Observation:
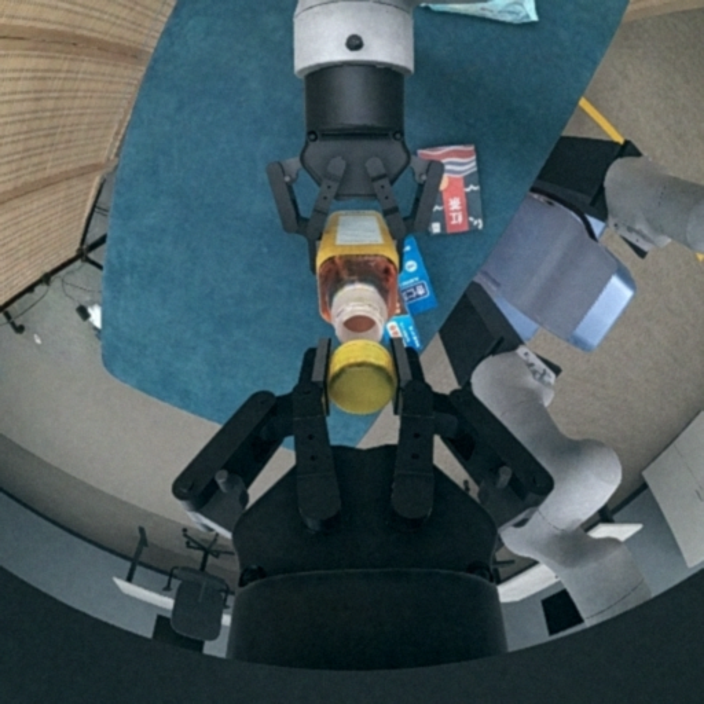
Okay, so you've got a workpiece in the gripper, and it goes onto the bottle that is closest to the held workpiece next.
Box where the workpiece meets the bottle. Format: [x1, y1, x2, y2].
[300, 270, 440, 410]
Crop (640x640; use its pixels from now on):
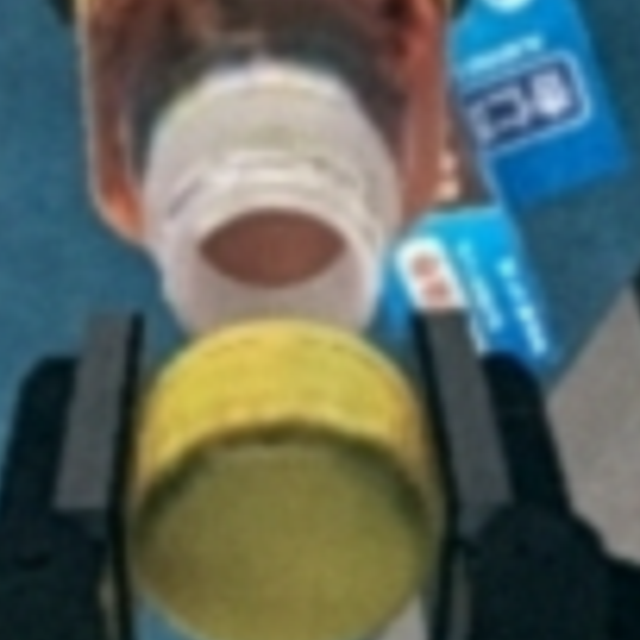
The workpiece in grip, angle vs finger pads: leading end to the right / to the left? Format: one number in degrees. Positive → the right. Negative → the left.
0
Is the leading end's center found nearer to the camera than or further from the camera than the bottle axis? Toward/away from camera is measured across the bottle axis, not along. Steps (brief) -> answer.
Leading end at (279, 433), bottle at (274, 288)
Gap along the axis ≈ 19.8 mm
Pushed straight on, it lands at (276, 335)
Its miss has a component of 47.9 px further from the camera
Scale that way ≈ 7.07 px/mm
Offset = 47.9 / 7.07 = 6.8 mm
Answer: Further
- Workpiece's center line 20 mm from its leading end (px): (283, 553)
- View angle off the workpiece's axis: 37°
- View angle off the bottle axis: 31°
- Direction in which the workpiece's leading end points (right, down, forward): [0.00, -0.57, 0.82]
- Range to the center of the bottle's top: 18.6 cm
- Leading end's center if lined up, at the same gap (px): (277, 383)
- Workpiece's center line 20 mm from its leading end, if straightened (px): (283, 551)
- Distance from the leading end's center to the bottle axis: 6.8 mm
